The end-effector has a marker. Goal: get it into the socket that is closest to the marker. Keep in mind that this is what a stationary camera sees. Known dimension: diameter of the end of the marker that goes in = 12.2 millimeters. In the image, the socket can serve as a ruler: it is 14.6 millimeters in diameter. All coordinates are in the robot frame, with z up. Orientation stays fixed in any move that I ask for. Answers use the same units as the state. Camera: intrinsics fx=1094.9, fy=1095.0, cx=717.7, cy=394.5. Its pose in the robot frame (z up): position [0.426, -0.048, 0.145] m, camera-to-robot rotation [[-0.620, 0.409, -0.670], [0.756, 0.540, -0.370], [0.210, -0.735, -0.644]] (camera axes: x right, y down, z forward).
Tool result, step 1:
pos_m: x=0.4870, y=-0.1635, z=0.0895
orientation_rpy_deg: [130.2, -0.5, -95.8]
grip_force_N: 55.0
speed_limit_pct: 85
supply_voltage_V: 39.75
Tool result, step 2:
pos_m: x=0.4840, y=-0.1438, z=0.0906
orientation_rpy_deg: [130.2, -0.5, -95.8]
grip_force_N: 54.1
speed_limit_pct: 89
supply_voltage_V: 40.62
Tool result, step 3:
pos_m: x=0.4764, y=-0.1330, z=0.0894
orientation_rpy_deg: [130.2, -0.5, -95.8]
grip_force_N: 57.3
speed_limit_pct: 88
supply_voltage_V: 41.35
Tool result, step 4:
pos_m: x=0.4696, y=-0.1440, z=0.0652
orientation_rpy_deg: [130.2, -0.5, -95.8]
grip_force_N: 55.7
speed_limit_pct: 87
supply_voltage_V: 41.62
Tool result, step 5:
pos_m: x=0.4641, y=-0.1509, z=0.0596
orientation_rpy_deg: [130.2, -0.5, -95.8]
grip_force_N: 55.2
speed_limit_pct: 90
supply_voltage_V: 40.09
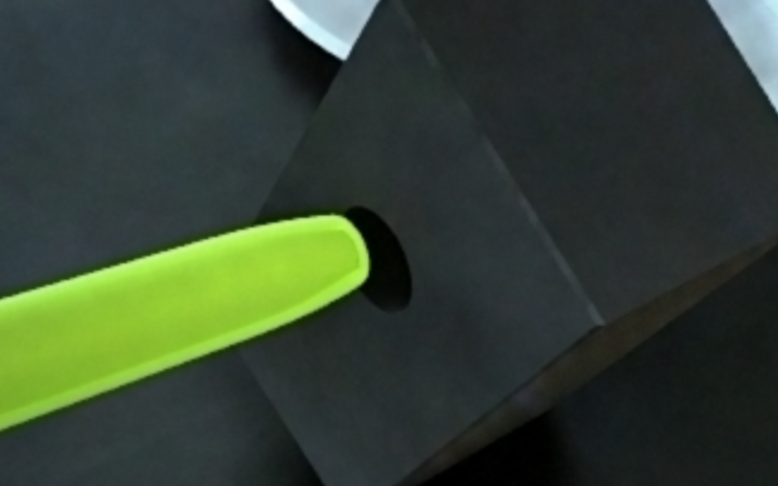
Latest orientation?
[130.2, -0.5, -95.8]

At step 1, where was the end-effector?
x=0.4870, y=-0.1635, z=0.0895

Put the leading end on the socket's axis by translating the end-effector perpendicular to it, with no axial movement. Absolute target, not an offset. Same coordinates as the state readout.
x=0.4641, y=-0.1513, z=0.0559
